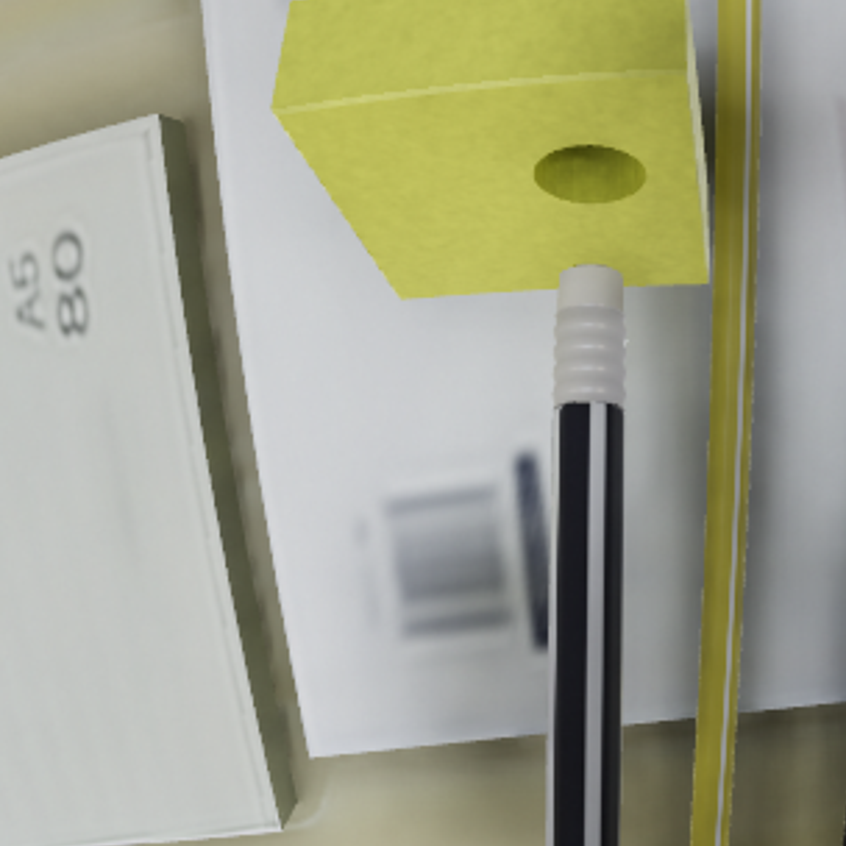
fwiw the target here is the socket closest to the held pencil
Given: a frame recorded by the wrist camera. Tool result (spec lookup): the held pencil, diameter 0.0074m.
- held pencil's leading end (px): (590, 272)
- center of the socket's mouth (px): (589, 175)
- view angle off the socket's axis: 57°
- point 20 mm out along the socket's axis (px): (586, 341)
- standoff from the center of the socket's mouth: 11.9 mm
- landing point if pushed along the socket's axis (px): (593, 176)
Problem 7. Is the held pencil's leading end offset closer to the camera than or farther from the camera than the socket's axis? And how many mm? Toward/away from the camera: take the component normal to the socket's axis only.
farther, 0.2 mm
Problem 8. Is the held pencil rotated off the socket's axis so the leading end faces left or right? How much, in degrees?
0°
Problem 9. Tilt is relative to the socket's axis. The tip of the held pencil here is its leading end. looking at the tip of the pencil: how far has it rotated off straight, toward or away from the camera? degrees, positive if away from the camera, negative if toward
-4°
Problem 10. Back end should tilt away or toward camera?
toward
